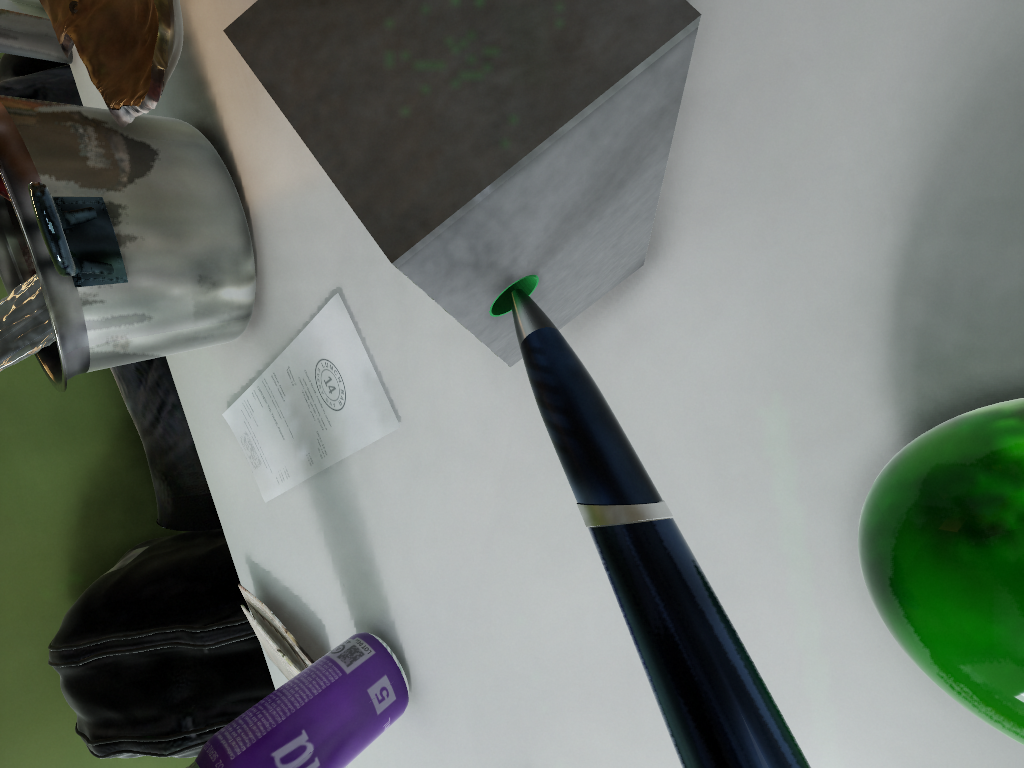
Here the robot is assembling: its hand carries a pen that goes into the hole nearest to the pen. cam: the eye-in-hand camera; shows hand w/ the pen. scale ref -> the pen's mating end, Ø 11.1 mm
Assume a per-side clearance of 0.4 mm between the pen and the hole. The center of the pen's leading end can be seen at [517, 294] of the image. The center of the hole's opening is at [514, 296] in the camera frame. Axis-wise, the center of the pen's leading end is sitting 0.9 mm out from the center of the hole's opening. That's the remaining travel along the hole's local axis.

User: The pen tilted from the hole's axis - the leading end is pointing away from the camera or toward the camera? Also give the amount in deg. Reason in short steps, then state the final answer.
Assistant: If it were straight, the pen would be seen about 70° from end-on
It's seen about 45° from end-on
Its back end leans 70 - 45 = 25° toward the camera, so its leading end points away from the camera
Answer: Away, 25°
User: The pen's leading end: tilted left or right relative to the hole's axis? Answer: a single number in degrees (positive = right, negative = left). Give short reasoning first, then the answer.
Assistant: Leading end at [517, 294]
50 mm back along its center line: [622, 511]
If it were straight, that would be at [673, 493]
The difference has a component of 45.4 px left
At about 5.96 px/mm, that's 45.4 / 5.96 = 7.6 mm
Its back end leans asin(7.6 / 50) = 9° that way, so its leading end points right
Answer: 9
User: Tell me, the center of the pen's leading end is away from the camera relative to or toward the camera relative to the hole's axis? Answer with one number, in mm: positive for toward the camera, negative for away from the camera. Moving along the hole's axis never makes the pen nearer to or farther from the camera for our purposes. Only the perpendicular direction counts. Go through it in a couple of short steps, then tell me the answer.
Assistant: Leading end at [517, 294], hole at [514, 296]
Gap along the axis ≈ 0.9 mm
Pushed straight in, it lands at [514, 291]
Its miss has a component of 3.7 px toward the camera
Scale that way ≈ 1.68 px/mm
Offset = 3.7 / 1.68 = 2.2 mm
Answer: 2.2
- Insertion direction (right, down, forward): [-0.58, -0.78, 0.21]
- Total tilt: 26°
